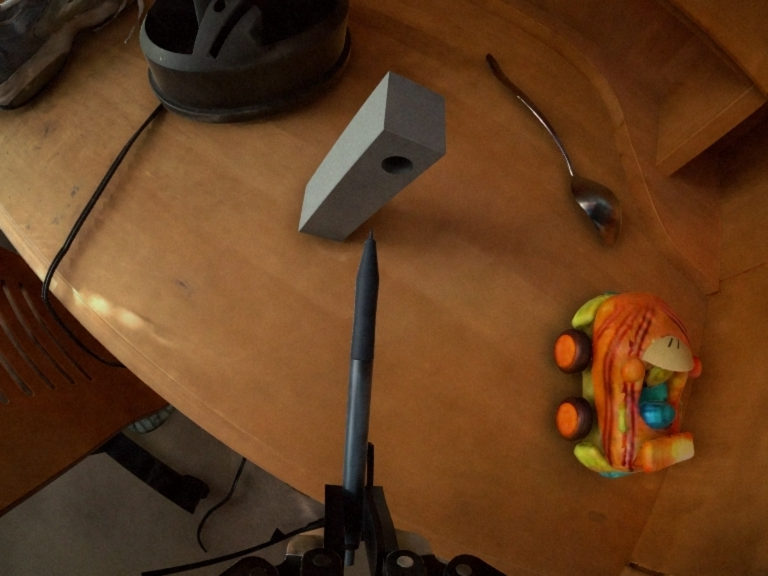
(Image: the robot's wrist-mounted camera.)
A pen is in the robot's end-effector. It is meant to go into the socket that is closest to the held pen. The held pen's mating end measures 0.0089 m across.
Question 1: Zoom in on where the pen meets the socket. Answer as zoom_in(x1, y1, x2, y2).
zoom_in(240, 140, 460, 360)
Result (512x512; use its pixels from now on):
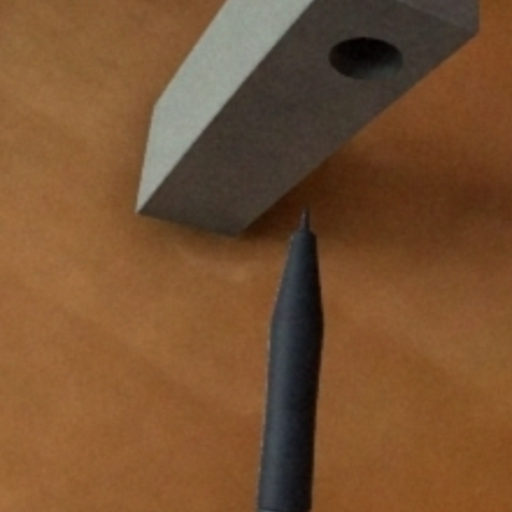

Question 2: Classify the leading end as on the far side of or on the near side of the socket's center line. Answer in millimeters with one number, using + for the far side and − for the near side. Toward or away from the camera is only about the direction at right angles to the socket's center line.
+6.8

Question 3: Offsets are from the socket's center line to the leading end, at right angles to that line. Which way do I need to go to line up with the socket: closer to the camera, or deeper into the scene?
Closer to the camera.

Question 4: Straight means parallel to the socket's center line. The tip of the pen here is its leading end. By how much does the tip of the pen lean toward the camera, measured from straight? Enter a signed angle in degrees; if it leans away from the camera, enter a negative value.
11°

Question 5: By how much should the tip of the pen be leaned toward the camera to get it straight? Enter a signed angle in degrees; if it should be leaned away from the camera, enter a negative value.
-11°

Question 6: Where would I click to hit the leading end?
[306, 205]

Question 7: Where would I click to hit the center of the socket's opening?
[366, 59]

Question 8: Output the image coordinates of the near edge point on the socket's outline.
[368, 37]

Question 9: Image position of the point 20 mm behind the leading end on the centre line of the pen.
[297, 324]

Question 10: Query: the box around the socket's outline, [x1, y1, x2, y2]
[328, 37, 403, 80]

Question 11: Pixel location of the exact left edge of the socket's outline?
[328, 56]

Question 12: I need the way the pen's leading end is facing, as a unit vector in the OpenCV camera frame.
[0.07, -0.99, 0.09]

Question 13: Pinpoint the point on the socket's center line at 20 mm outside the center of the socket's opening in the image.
[359, 160]

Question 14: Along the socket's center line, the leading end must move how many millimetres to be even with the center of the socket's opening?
25.8 mm

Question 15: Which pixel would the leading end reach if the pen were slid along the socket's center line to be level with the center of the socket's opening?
[318, 77]

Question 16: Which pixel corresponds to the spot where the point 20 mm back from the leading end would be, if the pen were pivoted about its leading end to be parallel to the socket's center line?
[296, 319]
